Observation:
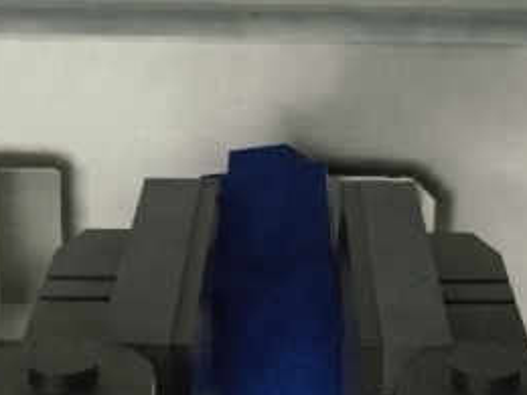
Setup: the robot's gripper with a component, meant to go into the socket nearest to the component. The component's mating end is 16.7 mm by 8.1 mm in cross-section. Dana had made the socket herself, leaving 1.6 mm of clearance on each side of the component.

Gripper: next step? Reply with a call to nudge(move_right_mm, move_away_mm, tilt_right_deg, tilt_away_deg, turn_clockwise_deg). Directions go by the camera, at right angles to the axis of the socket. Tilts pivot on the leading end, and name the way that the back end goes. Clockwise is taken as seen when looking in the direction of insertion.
nudge(9.8, 7.6, 0, -9, 10)
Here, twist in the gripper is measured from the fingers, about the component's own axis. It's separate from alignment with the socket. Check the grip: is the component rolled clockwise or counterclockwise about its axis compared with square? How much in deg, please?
9° counterclockwise
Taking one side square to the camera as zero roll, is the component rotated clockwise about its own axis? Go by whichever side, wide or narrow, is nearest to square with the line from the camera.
No
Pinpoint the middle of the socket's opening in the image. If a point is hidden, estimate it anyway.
(378, 266)
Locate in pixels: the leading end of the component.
(280, 216)
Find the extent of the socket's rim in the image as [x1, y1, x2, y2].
[322, 176, 435, 353]
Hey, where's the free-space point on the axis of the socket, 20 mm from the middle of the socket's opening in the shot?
(389, 353)
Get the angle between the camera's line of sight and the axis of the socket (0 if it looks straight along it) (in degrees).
24
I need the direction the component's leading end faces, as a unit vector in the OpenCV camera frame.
[-0.04, -0.46, 0.89]
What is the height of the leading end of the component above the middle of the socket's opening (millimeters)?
3.3
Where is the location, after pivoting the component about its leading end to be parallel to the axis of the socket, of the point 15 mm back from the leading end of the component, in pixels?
(279, 277)
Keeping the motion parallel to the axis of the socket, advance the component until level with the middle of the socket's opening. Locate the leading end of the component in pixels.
(280, 204)
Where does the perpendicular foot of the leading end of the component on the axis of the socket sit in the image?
(380, 279)
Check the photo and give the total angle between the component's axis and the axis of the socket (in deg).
9
